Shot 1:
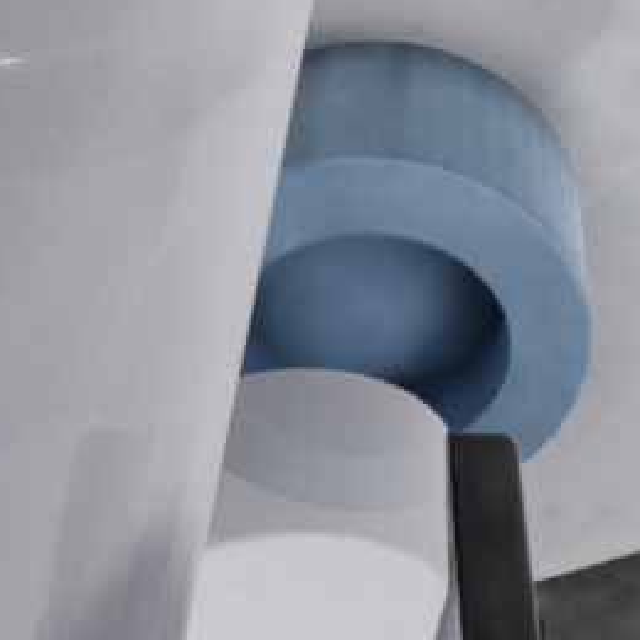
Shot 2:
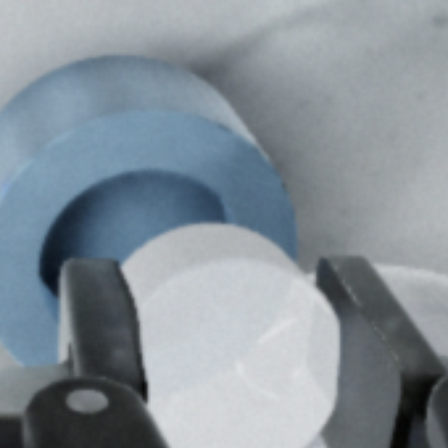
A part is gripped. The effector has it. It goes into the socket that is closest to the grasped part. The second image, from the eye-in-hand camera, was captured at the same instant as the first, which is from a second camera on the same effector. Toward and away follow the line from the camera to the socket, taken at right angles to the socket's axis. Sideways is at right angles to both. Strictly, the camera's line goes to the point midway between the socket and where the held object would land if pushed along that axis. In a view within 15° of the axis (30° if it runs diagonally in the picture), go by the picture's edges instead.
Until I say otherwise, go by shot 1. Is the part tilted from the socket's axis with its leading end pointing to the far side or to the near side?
near side

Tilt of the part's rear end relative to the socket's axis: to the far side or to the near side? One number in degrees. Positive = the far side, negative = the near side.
12

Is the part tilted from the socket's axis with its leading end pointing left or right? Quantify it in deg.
left, 4°

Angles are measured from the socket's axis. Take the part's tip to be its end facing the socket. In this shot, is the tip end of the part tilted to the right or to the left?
It's tilted to the left.

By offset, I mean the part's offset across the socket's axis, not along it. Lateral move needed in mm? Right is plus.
5.3 mm
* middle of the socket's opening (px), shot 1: (369, 349)
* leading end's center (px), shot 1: (303, 464)
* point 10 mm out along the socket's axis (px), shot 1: (363, 410)
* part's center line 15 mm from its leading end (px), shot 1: (298, 601)
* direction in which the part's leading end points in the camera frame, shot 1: [-0.10, -0.67, 0.73]
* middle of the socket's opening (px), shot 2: (141, 265)
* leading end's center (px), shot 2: (205, 329)
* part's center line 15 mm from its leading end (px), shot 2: (226, 366)
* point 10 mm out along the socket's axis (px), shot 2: (154, 297)
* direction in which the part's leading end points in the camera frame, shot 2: [-0.01, -0.13, 0.99]
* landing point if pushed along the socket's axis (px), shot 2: (177, 266)
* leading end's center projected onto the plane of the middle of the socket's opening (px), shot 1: (319, 343)

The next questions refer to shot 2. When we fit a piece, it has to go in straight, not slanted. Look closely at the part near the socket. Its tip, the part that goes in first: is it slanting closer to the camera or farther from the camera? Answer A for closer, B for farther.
B
